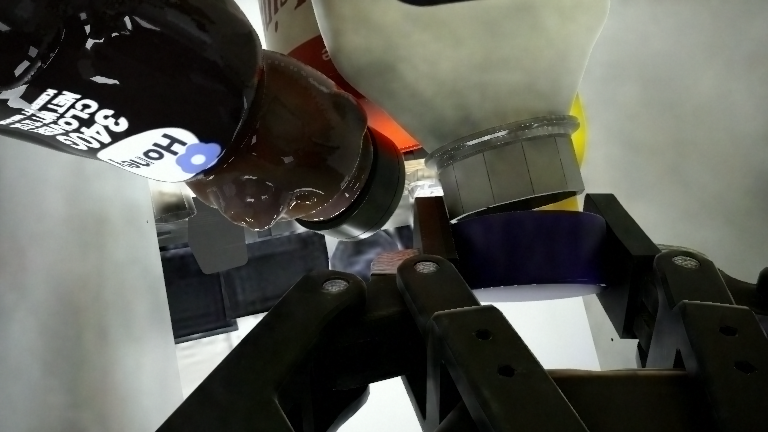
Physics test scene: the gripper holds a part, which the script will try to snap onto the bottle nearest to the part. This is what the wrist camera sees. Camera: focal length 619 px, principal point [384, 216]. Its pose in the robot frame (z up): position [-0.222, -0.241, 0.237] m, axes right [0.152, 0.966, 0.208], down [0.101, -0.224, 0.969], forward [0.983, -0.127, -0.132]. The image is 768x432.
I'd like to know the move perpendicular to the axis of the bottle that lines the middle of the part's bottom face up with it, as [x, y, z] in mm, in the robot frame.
[2.9, 0.4, 0.0]
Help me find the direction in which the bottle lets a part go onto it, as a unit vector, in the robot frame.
[0.00, 0.00, -1.00]
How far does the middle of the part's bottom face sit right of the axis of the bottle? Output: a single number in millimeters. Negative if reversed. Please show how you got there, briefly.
Leading end at [520, 227], bottle at [516, 207]
Gap along the axis ≈ 5.4 mm
Pushed straight on, it lands at [515, 206]
Its miss has a component of 0.7 px left
Scale that way ≈ 3.97 px/mm
Offset = 0.7 / 3.97 = 0.2 mm
=> -0.2
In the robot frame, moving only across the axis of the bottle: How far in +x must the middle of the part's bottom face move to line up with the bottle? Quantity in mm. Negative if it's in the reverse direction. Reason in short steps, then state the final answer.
Move right ≈ 0.2 mm, along [-0.08, 1.00, 0.00]
Move away from the camera ≈ 2.9 mm, along [1.00, 0.08, 0.00]
x: 0.2 × -0.08 + 2.9 × 1.0 = 2.9 mm
=> +2.9
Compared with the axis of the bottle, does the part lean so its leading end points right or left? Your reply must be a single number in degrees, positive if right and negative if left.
+9
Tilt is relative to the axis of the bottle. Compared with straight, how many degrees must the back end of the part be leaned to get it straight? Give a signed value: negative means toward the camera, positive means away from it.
+8°
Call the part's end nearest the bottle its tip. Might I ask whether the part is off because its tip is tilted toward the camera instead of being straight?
No
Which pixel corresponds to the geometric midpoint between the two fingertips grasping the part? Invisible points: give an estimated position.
[510, 226]
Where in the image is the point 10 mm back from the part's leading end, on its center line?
[522, 266]
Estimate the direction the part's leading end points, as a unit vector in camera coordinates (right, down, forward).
[-0.02, -0.97, 0.24]
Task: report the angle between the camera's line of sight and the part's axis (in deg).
78
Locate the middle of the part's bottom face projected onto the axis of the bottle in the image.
[521, 228]
